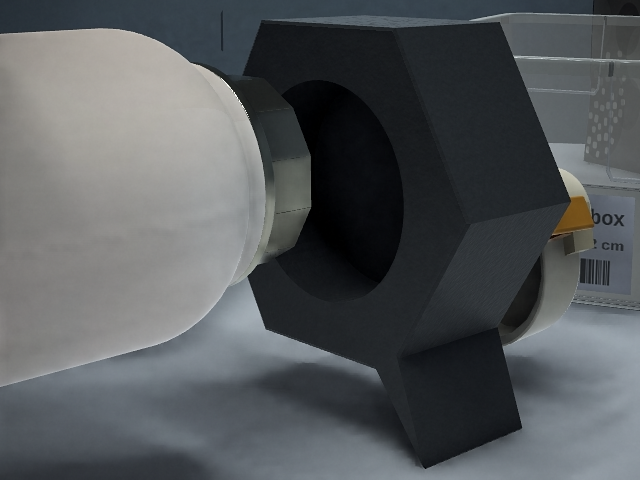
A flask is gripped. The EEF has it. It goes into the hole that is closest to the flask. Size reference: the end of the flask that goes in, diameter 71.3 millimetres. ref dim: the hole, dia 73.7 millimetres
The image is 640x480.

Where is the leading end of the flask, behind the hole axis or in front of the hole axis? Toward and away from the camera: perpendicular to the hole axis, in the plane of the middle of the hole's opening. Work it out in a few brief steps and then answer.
Leading end at (249, 168), hole at (323, 192)
Gap along the axis ≈ 31.2 mm
Pushed straight in, it lands at (324, 157)
Its miss has a component of 7.1 px toward the viewer
Scale that way ≈ 2.01 px/mm
Offset = 7.1 / 2.01 = 3.5 mm
Answer: in front
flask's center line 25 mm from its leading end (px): (183, 179)
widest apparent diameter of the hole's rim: 224 px
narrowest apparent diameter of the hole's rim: 147 px
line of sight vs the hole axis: 49°
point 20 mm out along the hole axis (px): (276, 201)
